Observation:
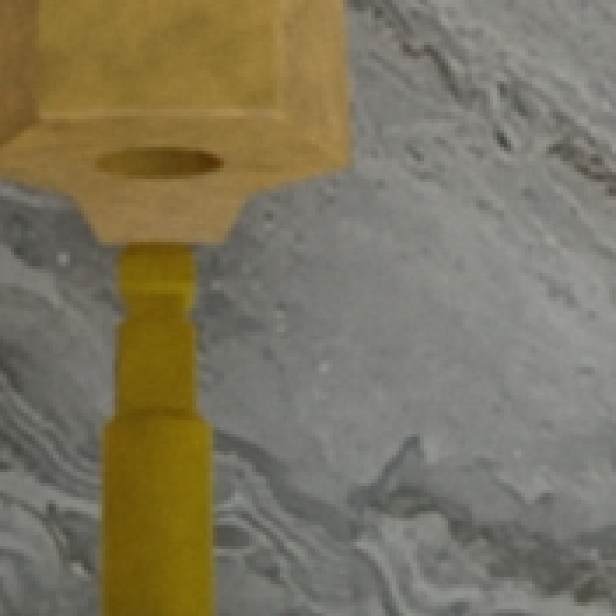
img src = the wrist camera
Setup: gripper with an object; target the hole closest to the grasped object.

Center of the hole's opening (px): (158, 163)
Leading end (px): (156, 251)
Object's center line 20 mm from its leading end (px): (157, 419)
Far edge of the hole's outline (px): (158, 178)
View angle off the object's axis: 66 degrees
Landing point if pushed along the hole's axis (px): (156, 170)
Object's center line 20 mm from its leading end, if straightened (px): (157, 424)

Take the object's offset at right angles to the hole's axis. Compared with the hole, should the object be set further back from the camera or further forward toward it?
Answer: Further forward

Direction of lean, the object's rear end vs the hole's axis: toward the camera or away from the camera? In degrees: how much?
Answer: 16 degrees toward

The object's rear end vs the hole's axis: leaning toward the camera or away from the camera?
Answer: Toward

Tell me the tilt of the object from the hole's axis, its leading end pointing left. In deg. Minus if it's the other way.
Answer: 0
